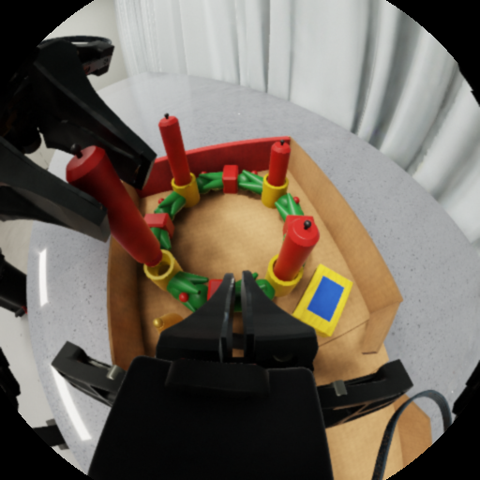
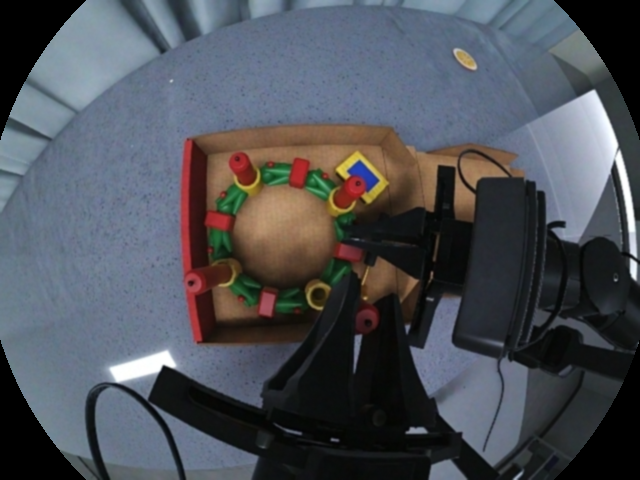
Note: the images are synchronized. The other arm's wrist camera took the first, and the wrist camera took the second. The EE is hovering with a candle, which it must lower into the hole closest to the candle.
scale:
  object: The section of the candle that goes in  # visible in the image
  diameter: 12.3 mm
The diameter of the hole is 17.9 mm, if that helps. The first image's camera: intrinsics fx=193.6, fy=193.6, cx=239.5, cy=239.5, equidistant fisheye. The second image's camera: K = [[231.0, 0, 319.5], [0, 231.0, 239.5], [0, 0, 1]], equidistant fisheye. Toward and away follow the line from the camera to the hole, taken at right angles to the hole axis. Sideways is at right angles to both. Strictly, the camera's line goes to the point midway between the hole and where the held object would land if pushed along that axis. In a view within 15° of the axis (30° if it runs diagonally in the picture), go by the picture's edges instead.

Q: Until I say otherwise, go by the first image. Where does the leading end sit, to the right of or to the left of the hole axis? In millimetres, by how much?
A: right, 0.1 mm
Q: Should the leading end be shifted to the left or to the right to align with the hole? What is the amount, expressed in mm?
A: left, 0.1 mm
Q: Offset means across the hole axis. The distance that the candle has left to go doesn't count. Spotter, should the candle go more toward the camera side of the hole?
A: No
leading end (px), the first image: [153, 258]
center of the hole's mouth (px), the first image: [158, 264]
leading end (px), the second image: [336, 293]
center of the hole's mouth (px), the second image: [320, 296]
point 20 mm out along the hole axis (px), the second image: [323, 301]
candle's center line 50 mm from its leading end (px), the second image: [354, 310]
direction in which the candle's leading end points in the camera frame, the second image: [-0.14, 0.04, 0.99]
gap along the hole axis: 24.7 mm
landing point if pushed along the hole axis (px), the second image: [331, 288]
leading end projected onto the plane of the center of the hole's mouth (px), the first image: [167, 274]
